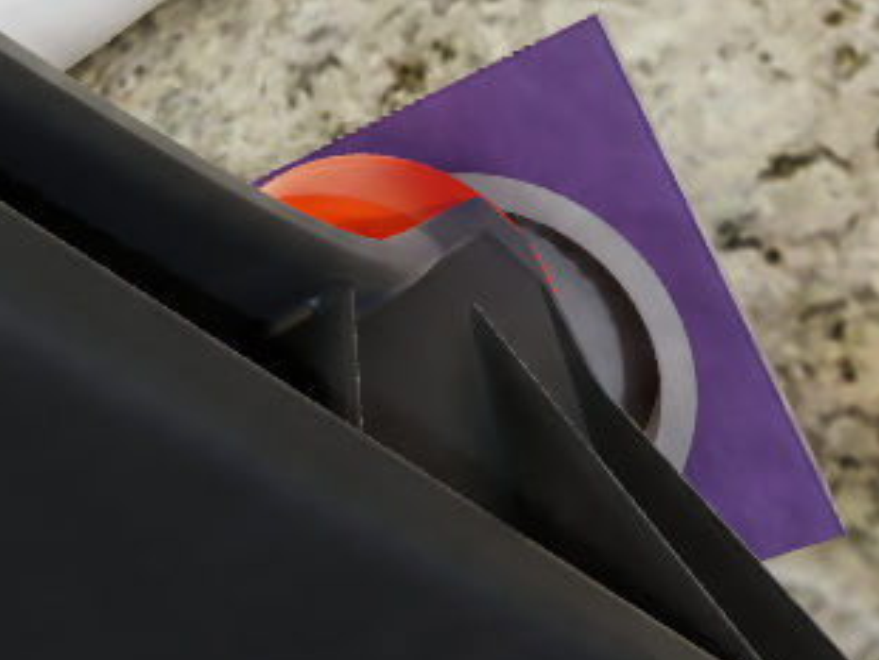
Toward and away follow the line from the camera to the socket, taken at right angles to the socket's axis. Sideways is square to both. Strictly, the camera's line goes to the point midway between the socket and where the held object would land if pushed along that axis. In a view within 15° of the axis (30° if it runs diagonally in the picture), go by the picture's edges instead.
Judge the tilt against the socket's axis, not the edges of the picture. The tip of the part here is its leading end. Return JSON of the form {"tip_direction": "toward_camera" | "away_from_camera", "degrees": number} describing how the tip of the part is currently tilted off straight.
{"tip_direction": "toward_camera", "degrees": 4.1}

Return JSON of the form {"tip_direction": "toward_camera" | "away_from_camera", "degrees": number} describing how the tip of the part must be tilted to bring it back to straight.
{"tip_direction": "away_from_camera", "degrees": 4.1}

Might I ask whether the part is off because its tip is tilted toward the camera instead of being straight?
Yes

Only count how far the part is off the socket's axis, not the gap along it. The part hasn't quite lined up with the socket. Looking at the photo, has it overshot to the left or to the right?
It has overshot to the left.

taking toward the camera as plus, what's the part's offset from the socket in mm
+2.0 mm

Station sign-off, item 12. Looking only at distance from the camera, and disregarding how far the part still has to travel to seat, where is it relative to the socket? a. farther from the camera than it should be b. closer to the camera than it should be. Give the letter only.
b
